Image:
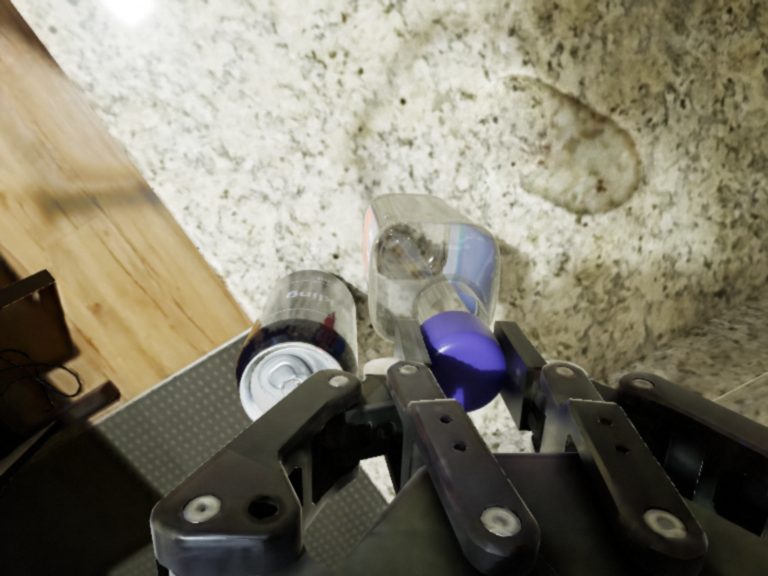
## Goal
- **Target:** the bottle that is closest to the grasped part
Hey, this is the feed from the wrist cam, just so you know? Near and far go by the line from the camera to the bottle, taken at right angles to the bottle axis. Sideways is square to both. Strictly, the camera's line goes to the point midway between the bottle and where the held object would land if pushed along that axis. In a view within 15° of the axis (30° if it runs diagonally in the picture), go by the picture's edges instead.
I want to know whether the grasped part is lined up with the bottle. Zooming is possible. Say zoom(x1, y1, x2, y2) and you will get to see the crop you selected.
zoom(350, 260, 500, 410)
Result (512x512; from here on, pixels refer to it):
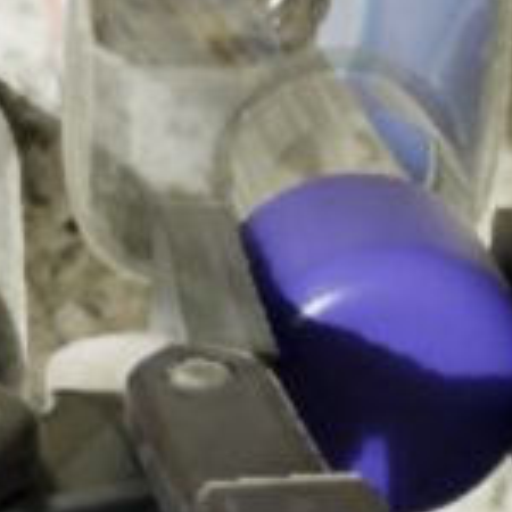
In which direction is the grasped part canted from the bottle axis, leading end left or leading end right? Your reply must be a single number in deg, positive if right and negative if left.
2
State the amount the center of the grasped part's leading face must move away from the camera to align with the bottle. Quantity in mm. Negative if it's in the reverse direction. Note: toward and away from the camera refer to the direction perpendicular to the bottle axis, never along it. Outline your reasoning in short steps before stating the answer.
Leading end at x=348, y=305, bottle at x=362, y=218
Gap along the axis ≈ 11.6 mm
Pushed straight on, it lands at x=326, y=261
Its miss has a component of 21.7 px farther from the camera
Scale that way ≈ 8.09 px/mm
Offset = 21.7 / 8.09 = 2.7 mm
Final answer: -2.7
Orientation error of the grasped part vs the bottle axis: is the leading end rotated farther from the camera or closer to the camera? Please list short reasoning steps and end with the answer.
If it were straight, the grasped part would be seen about 28° from end-on
It's seen about 31° from end-on
Its rear end leans 31 - 28 = 3° farther from the camera, so its leading end points closer to the camera
Final answer: Closer
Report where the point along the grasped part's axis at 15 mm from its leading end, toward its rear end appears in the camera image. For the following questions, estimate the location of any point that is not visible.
x=378, y=379
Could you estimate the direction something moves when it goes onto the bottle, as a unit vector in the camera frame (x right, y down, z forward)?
[-0.07, -0.30, 0.95]
